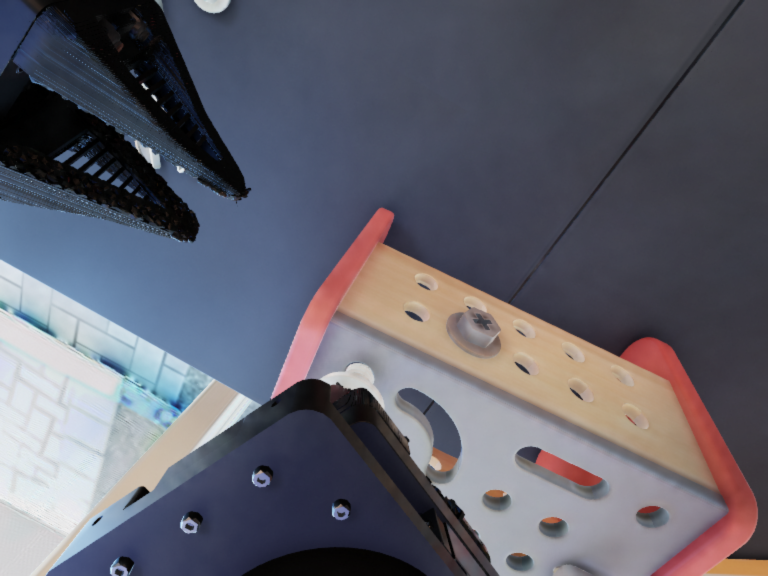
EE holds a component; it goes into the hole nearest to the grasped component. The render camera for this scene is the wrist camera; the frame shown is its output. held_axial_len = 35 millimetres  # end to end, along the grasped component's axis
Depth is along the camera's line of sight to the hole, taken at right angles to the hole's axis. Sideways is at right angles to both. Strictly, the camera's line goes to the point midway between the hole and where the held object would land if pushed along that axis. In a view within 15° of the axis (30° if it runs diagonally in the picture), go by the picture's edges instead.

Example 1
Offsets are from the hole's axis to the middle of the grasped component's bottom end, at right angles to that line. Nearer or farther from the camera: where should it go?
farther
